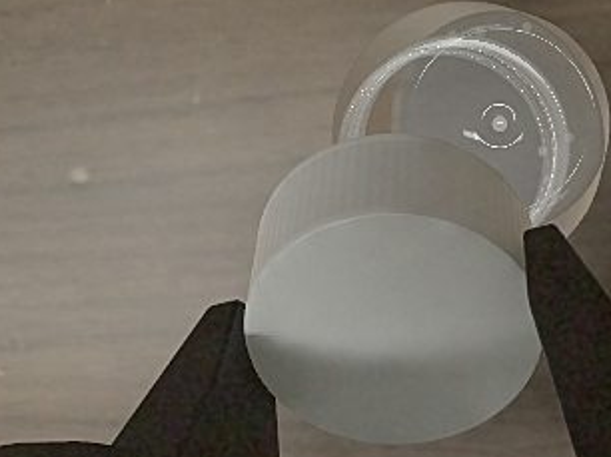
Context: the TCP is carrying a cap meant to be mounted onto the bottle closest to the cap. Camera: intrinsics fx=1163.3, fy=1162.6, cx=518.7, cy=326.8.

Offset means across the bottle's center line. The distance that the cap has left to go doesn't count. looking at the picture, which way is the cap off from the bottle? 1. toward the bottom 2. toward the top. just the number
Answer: 1
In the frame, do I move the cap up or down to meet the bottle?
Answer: up
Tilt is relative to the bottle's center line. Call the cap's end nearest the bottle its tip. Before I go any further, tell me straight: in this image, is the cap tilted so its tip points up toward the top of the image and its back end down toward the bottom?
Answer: Yes
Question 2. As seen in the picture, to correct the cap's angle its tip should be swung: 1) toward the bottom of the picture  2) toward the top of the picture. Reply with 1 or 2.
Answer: 1
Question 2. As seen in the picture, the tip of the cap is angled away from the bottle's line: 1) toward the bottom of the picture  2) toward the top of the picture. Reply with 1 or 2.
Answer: 2
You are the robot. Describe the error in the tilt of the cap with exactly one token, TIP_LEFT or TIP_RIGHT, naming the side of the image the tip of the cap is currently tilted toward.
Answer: TIP_LEFT
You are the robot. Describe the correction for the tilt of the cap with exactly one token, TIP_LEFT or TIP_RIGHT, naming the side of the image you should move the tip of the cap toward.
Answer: TIP_RIGHT
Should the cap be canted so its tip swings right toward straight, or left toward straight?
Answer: Right
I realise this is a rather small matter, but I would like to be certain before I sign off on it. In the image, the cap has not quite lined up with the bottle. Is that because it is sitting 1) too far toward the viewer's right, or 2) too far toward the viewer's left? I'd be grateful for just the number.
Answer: 2
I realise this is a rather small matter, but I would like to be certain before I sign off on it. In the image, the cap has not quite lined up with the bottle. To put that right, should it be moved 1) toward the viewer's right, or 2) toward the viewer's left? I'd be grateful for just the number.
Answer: 1
